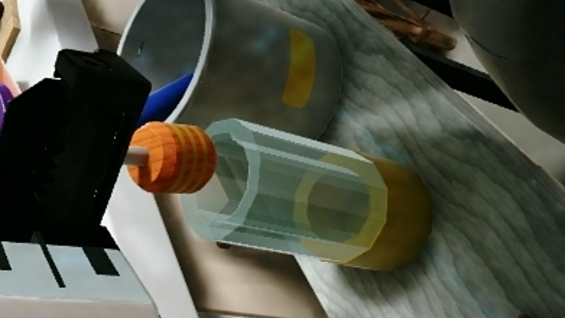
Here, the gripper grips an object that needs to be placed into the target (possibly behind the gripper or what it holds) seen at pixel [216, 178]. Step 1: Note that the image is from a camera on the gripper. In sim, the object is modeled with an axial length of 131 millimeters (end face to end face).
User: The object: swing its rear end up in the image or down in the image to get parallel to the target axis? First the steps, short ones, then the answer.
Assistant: Leading end at (196, 160)
30 mm back along its center line: (134, 156)
If it were straight, that would be at (128, 144)
The difference has a component of 10.3 px down in the image
At about 2.77 px/mm, that's 10.3 / 2.77 = 3.7 mm
Its rear end leans asin(3.7 / 30) = 7° that way, so its leading end points up in the image
Final answer: Up
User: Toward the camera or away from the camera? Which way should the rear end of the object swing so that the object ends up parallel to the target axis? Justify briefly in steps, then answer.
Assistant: If it were straight, the object would be seen about 55° from end-on
It's seen about 46° from end-on
Its rear end leans 55 - 46 = 9° toward the camera, so its leading end points away from the camera
Final answer: Away
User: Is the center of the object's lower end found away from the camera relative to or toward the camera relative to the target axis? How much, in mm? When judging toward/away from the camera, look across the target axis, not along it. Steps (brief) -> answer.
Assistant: Leading end at (196, 160), target at (216, 178)
Gap along the axis ≈ 6.5 mm
Pushed straight in, it lands at (210, 163)
Its miss has a component of 9.6 px away from the camera
Scale that way ≈ 1.6 px/mm
Offset = 9.6 / 1.6 = 6.0 mm
Final answer: Away, 6.0 mm
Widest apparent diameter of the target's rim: 92 px
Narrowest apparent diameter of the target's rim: 57 px
